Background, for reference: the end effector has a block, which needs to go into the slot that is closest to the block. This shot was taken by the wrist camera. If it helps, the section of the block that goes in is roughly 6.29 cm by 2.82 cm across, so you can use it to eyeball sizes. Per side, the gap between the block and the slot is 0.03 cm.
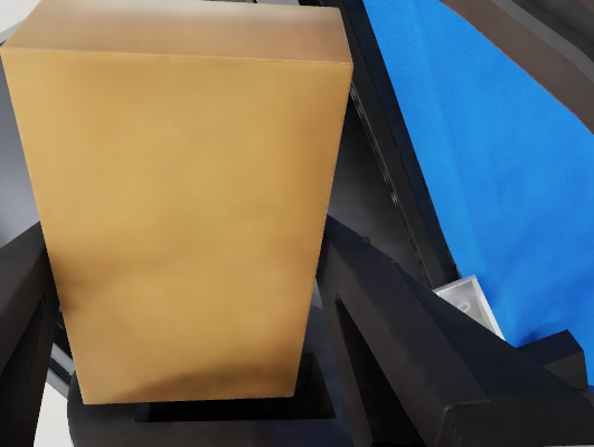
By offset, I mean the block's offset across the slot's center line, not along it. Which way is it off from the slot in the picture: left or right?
Left

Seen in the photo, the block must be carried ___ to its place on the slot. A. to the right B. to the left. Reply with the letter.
A

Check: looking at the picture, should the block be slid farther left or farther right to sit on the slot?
Farther right

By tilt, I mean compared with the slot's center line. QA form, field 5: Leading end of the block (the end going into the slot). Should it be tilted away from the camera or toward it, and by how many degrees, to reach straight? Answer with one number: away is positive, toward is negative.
-5°

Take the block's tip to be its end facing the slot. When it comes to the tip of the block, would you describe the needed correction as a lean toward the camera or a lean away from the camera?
Toward

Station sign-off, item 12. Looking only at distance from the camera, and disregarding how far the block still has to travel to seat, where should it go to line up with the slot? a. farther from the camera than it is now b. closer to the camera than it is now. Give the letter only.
a

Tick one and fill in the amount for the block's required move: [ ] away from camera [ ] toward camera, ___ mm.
Away from camera, 1 mm
